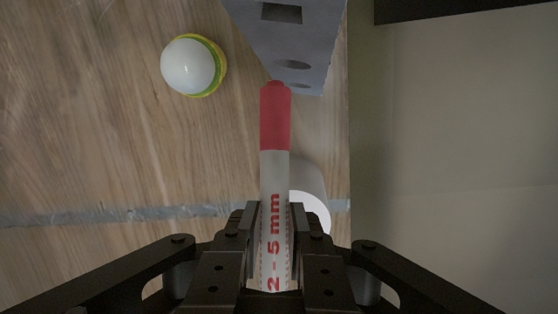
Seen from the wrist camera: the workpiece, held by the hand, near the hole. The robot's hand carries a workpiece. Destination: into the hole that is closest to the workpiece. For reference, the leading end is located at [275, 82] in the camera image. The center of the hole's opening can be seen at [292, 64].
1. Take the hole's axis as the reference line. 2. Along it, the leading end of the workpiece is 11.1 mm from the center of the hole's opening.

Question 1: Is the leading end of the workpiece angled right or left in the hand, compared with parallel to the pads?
left
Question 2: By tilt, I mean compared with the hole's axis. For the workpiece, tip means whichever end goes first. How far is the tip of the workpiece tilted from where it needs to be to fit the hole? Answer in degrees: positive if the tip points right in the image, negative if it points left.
-8°
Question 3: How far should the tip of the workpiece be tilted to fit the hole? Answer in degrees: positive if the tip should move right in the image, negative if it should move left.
+8°
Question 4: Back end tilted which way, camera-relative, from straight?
Toward the camera.
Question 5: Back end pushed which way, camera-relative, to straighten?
Away from the camera.
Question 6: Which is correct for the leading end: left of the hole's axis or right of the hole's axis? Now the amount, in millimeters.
8.2 mm left
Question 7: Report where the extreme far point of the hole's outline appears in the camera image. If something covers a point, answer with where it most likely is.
[291, 68]
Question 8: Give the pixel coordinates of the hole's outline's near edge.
[293, 60]
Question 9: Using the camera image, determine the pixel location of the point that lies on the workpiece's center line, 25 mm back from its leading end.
[274, 127]
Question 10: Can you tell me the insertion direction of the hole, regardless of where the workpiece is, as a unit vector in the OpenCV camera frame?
[0.15, -0.98, -0.09]
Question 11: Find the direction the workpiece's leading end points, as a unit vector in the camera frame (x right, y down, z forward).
[0.00, -0.99, 0.11]
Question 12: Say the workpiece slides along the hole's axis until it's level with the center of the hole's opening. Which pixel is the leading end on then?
[278, 62]
